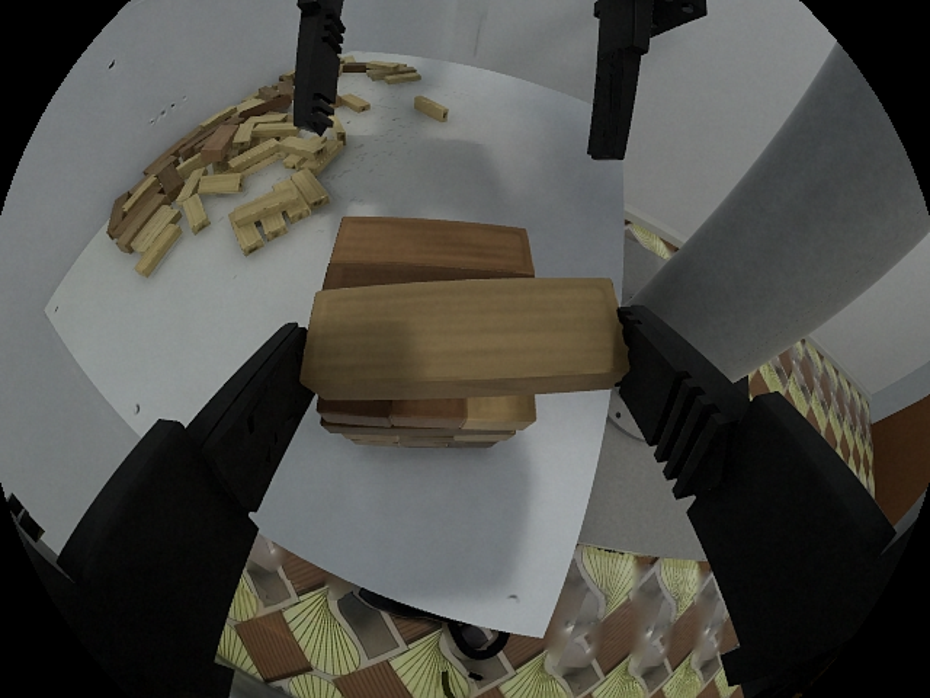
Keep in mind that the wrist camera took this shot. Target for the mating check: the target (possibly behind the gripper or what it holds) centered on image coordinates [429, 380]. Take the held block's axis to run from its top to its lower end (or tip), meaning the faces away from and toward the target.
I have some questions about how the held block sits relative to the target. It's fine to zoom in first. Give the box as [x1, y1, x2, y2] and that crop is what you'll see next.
[190, 80, 710, 600]
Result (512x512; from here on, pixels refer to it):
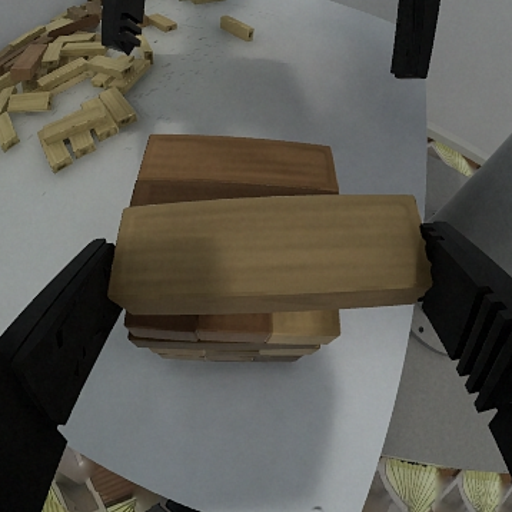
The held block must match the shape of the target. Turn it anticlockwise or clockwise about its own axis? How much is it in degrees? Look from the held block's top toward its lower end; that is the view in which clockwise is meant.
clockwise, 0.9°
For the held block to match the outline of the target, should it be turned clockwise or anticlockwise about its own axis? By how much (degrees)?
clockwise, 0.9°
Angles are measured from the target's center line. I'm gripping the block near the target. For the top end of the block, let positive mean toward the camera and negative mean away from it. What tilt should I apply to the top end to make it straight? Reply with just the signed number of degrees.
-3.9
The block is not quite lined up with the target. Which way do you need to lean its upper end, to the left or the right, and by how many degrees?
To the right, 9.8°
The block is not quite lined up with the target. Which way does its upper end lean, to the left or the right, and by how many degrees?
To the left, 9.8°
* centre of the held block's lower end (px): [270, 267]
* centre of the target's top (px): [234, 295]
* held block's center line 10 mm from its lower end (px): [269, 247]
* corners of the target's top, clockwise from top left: [200, 259], [271, 263], [272, 333], [195, 331]
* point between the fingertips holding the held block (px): [269, 262]
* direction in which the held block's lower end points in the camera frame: [0.04, 0.41, 0.91]
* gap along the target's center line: 25 mm
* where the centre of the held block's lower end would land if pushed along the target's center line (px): [258, 302]
